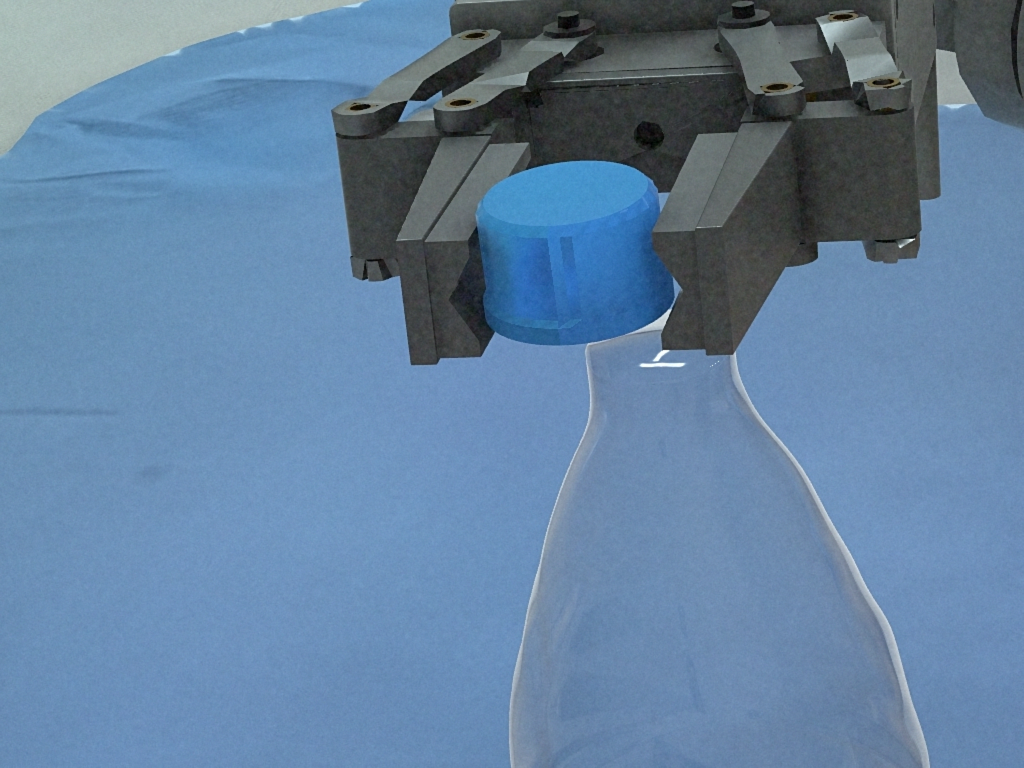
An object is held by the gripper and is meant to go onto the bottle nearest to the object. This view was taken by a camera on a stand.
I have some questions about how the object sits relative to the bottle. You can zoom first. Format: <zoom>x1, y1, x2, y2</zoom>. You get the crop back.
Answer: <zoom>310, 60, 820, 570</zoom>
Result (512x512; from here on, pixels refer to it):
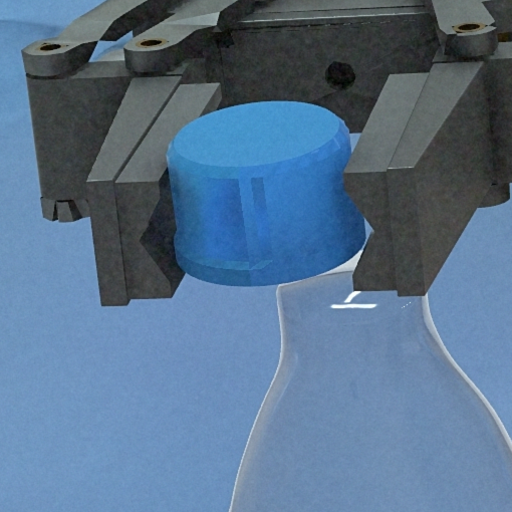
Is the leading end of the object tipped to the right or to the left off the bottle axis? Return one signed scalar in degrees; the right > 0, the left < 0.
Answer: -1
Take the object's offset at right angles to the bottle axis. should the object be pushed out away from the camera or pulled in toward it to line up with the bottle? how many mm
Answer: pushed out away from the camera, 2.6 mm
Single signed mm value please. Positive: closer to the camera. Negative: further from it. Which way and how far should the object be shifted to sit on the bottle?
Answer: -2.6
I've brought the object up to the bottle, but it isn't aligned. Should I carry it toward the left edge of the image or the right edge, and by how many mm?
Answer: The right edge, 12.6 mm
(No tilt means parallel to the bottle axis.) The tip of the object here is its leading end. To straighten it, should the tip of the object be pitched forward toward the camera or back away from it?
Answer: The tip should be pitched back away from the camera.
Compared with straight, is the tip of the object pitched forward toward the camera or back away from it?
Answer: The tip is pitched forward toward the camera.
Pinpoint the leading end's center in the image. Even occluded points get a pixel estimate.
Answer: [271, 245]
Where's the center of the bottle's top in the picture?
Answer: [350, 285]
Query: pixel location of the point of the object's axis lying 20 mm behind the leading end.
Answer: [257, 137]
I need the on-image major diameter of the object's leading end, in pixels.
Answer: 190 px
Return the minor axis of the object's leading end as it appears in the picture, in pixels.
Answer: 77 px
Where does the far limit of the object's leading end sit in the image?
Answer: [266, 208]
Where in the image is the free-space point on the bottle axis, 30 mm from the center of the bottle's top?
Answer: [330, 129]
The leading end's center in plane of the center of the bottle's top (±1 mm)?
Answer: No
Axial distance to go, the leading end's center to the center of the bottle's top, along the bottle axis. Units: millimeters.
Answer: 11.1 mm
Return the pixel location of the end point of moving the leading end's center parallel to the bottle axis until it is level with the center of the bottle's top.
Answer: [279, 302]
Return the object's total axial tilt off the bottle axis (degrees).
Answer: 3°
